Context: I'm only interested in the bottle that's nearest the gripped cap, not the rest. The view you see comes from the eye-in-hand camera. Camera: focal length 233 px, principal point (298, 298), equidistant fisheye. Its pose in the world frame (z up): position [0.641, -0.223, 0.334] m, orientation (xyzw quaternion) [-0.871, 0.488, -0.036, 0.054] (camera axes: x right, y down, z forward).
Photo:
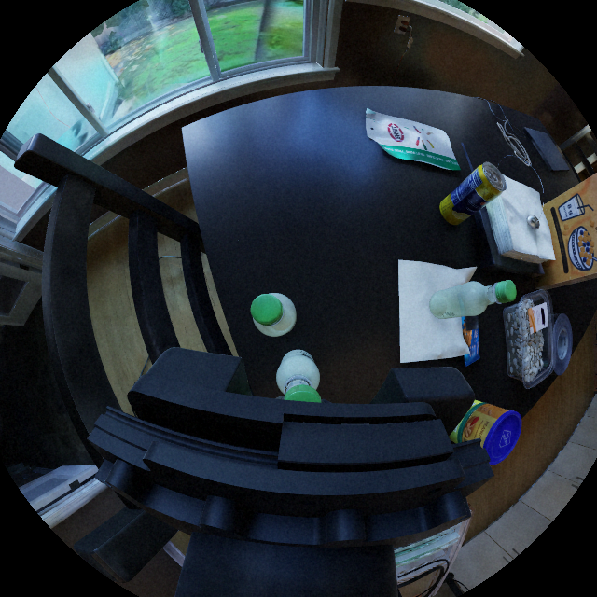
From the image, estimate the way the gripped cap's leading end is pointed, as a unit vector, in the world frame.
[-0.03, -0.04, -1.00]

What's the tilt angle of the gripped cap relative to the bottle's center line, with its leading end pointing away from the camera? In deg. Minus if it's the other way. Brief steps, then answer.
If it were straight, the gripped cap would be seen about 18° from end-on
It's seen about 15° from end-on
Its back end leans 18 - 15 = 3° nearer to the camera, so its leading end points further from the camera
So: 3

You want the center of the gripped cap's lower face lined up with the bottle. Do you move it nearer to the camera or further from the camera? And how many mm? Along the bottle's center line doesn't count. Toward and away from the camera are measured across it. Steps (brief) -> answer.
Leading end at (302, 402), bottle at (298, 395)
Gap along the axis ≈ 29.3 mm
Pushed straight on, it lands at (301, 391)
Its miss has a component of 3.8 px nearer to the camera
Scale that way ≈ 1.17 px/mm
Offset = 3.8 / 1.17 = 3.2 mm
So: 3.2 mm further

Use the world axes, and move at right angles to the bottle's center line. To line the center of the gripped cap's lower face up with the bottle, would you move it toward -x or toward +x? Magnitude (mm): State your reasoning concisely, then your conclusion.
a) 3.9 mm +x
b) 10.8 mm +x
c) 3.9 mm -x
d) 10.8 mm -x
Move to the right ≈ -2.2 mm, along [0.57, -0.82, 0.00]
Move further from the camera ≈ 3.2 mm, along [-0.82, -0.57, 0.00]
x: -2.2 × 0.57 + 3.2 × -0.82 = -3.9 mm
So: c

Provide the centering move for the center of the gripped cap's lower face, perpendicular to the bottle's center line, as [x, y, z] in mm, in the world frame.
[-3.9, 0.0, 0.0]

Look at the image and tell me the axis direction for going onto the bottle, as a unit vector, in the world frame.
[0.00, 0.00, -1.00]
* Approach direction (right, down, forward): [-0.01, 0.13, 0.99]
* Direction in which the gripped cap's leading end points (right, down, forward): [0.01, 0.18, 0.98]
